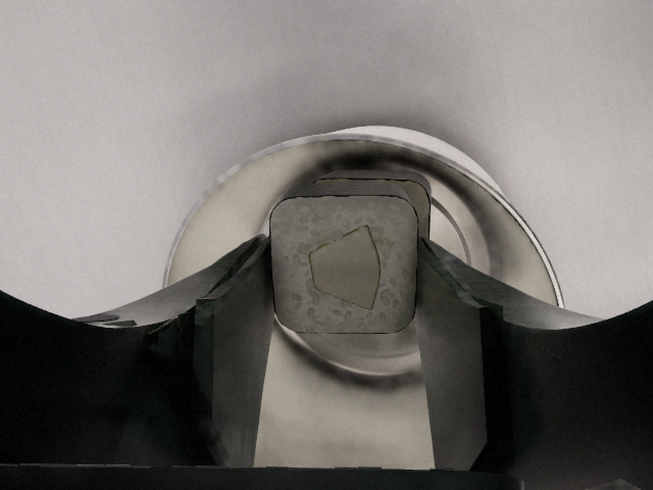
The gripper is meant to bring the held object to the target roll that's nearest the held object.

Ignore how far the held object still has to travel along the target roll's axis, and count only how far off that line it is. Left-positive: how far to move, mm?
-5.4 mm
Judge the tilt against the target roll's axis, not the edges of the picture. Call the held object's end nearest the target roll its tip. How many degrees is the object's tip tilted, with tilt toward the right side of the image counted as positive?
-10°
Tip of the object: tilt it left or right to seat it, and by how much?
Right by 10°
